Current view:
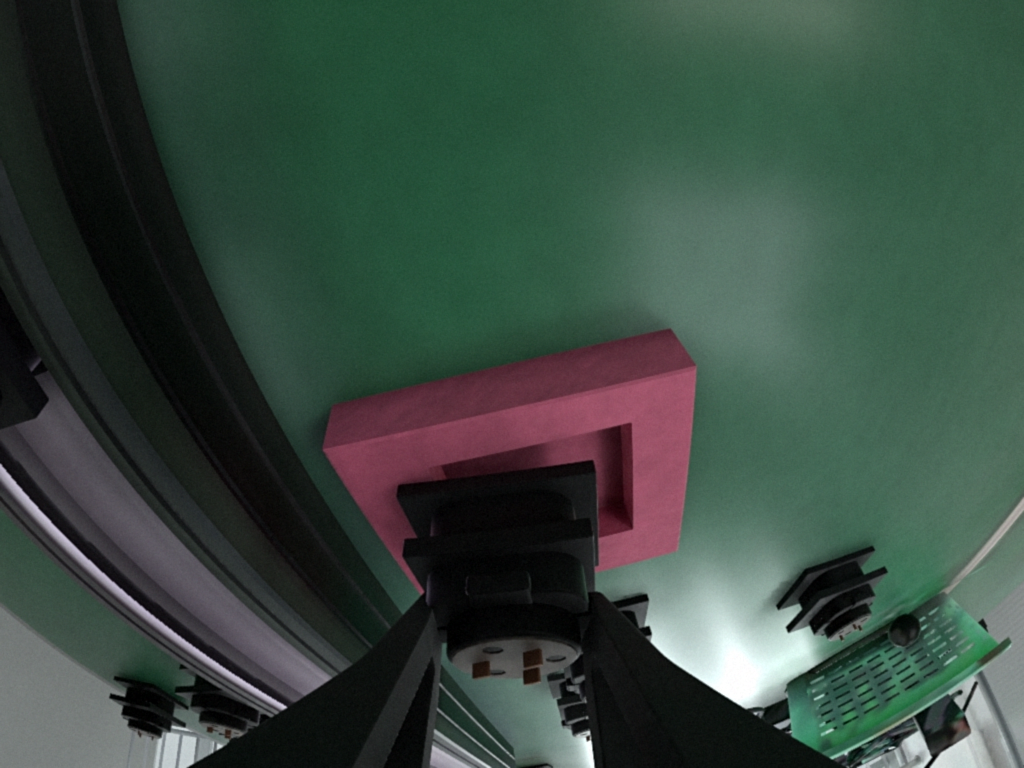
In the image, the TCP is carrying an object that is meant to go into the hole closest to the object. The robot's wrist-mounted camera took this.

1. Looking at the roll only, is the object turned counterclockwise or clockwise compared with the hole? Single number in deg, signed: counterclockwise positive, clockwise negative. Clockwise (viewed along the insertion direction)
-2.2

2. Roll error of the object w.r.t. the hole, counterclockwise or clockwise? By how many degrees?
clockwise, 2.2°

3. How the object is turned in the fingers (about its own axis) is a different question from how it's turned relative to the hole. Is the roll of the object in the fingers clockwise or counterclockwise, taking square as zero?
counterclockwise

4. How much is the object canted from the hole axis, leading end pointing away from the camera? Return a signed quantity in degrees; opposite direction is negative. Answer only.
-0.4

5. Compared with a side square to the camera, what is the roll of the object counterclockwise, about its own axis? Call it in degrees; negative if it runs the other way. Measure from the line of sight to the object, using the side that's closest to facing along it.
7.3

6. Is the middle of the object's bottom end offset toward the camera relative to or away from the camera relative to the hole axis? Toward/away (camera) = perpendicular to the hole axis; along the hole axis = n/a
away

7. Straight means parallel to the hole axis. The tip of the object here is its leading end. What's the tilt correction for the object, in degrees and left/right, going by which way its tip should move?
4.4° left

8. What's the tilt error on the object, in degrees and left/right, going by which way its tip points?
4.4° right

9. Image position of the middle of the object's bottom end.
[507, 525]

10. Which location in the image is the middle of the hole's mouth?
[543, 504]

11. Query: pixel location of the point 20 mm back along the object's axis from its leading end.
[511, 596]

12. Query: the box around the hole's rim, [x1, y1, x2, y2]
[427, 422, 633, 564]

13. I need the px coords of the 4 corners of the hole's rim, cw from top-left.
[427, 467], [631, 422], [633, 529], [474, 564]

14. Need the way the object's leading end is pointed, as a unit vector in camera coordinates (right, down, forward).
[-0.05, -0.63, 0.78]

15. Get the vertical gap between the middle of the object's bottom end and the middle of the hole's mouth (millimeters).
2.7 mm

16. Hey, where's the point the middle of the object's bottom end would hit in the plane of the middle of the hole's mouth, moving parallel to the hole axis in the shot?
[506, 516]
